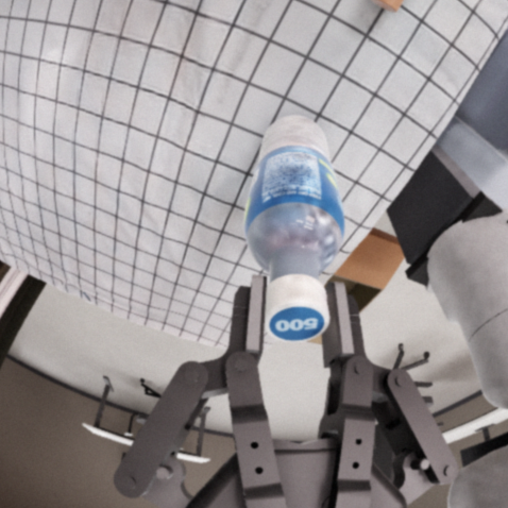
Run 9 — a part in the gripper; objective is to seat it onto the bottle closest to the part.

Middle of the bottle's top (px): [294, 291]
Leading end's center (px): [294, 297]
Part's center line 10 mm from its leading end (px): [295, 313]
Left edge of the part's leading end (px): [262, 298]
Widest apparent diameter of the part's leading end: 64 px
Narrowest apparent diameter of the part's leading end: 44 px
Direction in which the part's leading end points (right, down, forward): [-0.06, -0.58, 0.81]
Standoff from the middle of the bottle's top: 0.0037 m
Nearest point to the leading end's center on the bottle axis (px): [294, 297]
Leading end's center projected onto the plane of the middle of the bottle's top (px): [294, 291]
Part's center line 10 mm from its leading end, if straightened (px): [294, 314]
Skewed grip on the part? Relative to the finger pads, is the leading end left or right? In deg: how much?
0°
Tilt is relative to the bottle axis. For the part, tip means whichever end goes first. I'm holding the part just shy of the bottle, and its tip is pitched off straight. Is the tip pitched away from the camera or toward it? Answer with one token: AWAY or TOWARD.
AWAY
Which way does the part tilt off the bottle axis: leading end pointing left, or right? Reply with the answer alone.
Left
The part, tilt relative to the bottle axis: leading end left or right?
Left
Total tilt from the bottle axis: 7°
